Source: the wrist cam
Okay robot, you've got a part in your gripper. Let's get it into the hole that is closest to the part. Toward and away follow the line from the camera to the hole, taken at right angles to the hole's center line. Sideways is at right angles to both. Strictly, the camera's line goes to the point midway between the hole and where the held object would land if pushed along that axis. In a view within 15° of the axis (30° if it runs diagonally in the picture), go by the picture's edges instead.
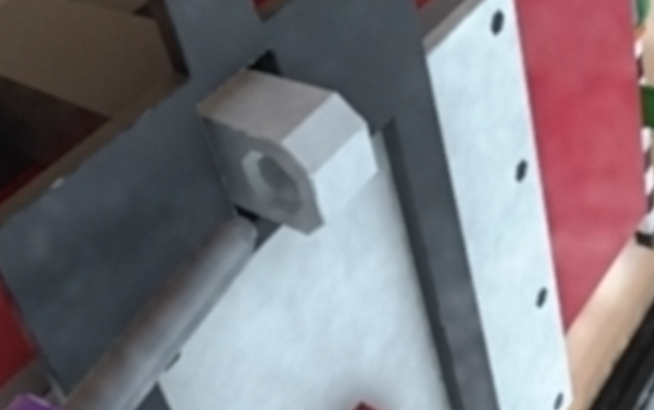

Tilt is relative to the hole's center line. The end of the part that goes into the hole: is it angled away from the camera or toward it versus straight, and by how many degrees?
Away from the camera, 8°

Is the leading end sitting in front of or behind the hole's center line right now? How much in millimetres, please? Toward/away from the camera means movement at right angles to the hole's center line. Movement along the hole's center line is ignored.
in front, 0.7 mm
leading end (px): [247, 224]
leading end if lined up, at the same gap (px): [237, 216]
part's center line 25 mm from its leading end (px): [125, 374]
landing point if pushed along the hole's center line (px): [283, 191]
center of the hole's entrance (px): [272, 183]
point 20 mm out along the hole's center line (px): [166, 282]
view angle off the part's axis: 57°

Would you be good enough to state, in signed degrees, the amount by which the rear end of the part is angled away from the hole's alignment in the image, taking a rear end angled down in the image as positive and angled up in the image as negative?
+6°

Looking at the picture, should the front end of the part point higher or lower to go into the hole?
lower
